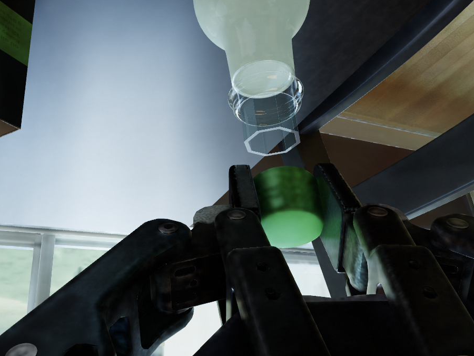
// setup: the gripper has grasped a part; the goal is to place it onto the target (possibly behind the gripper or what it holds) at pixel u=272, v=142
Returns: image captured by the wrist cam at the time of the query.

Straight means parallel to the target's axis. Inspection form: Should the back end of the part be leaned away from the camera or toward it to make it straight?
The back end should be leaned 14.0° away from the camera.
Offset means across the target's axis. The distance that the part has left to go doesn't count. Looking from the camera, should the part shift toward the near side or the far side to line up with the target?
Near side
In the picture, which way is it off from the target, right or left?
right
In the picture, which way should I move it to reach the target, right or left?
left
